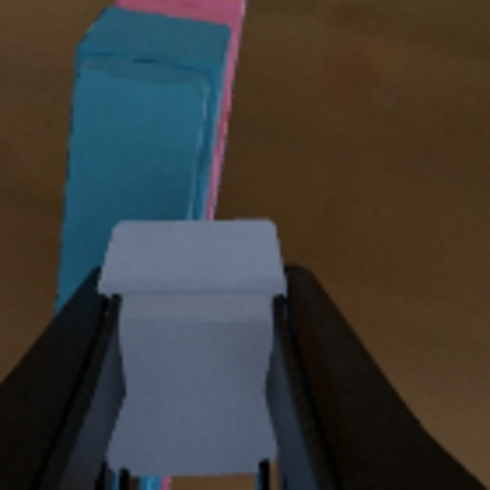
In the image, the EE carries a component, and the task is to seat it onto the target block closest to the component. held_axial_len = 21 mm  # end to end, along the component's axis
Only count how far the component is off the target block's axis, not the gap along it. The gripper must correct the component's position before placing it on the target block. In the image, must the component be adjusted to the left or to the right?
To the left

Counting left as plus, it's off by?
-12.0 mm

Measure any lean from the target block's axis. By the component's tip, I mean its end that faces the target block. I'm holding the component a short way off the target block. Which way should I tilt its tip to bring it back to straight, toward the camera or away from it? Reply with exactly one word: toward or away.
toward

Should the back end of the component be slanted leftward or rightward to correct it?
It should be slanted leftward.

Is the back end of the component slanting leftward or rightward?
It slants rightward.

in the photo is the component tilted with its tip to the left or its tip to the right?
left

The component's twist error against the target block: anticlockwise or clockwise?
The twist error is anticlockwise.

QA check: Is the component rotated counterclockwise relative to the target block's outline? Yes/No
Yes

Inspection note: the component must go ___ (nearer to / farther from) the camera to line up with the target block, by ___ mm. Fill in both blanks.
Nearer to, 3.3 mm

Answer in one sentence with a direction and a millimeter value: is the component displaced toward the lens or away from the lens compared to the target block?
It is displaced 3.3 mm away from the lens.
